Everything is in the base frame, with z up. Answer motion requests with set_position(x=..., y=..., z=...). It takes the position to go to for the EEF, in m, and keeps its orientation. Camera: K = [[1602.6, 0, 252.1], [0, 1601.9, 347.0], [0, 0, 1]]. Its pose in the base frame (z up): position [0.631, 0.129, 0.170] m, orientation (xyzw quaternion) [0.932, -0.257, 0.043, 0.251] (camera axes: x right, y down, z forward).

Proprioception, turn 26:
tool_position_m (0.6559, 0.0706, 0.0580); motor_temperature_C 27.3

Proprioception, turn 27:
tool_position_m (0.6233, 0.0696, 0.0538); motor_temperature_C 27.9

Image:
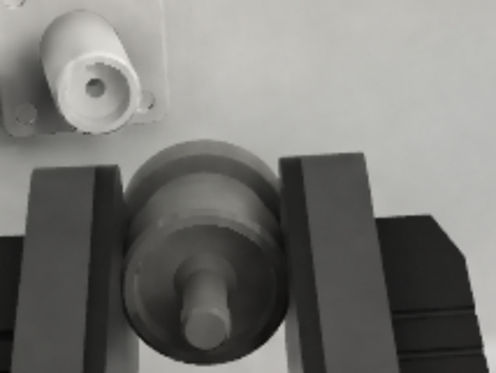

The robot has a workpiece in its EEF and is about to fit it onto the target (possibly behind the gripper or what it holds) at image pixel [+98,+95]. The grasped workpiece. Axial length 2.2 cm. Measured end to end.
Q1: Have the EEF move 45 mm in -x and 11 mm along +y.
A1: set_position(x=0.5783, y=0.0806, z=0.0538)
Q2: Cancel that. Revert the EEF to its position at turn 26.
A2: set_position(x=0.6559, y=0.0706, z=0.0580)
